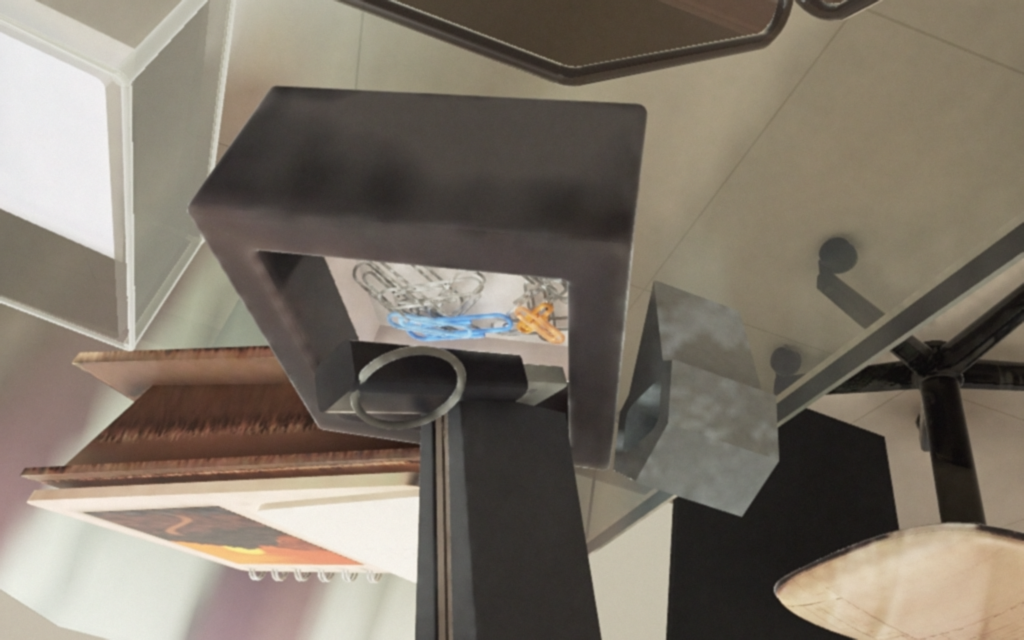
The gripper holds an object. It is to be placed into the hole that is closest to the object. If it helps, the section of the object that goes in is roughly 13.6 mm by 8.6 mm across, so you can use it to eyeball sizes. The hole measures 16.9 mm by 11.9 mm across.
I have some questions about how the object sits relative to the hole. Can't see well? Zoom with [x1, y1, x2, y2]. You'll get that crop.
[320, 170, 740, 590]
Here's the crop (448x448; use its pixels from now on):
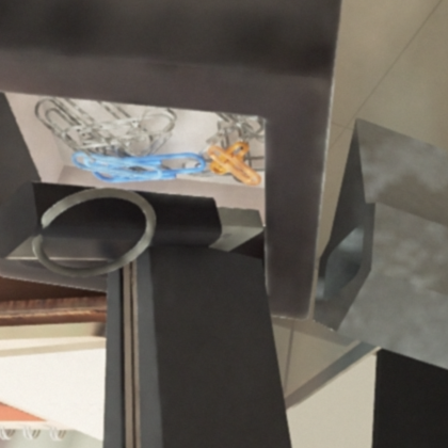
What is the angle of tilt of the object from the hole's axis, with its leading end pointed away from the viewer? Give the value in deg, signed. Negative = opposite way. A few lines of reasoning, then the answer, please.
If it were straight, the object would be seen about 78° from end-on
It's seen about 47° from end-on
Its back end leans 78 - 47 = 31° toward the viewer, so its leading end points away from the viewer
Answer: 31
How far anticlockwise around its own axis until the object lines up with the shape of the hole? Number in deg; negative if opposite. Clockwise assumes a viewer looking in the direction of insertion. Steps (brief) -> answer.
Across its leading end, its midline runs from [238, 220] to [244, 242]
Matched to the hole, that would run from [238, 220] to [244, 242]
So it's rolled about 0°
Answer: 0
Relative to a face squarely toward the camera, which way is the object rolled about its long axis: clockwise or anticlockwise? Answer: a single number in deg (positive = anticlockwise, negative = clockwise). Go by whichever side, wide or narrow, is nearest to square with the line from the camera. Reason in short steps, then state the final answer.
Across its leading end, its midline runs from [238, 220] to [244, 242]
Square to the camera, that would run from [241, 219] to [240, 243]
So it's rolled about 25° anticlockwise
Answer: 25
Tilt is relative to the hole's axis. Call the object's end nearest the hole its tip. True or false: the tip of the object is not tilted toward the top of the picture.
False
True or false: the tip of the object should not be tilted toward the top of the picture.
True
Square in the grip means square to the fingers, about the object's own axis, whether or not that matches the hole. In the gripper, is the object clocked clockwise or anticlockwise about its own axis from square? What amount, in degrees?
anticlockwise, 2 degrees
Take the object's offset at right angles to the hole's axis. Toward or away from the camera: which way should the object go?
Away from the camera
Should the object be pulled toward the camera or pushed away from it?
pushed
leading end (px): [241, 231]
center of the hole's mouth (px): [342, 263]
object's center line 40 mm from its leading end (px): [55, 222]
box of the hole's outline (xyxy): [322, 219, 364, 305]
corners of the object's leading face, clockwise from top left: [219, 232], [258, 208], [264, 230], [224, 253]
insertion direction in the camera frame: [0.94, 0.33, 0.13]
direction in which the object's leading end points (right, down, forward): [0.76, 0.10, 0.64]
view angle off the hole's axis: 70 degrees
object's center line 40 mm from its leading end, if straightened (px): [41, 164]
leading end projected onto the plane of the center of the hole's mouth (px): [346, 266]
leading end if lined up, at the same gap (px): [239, 228]
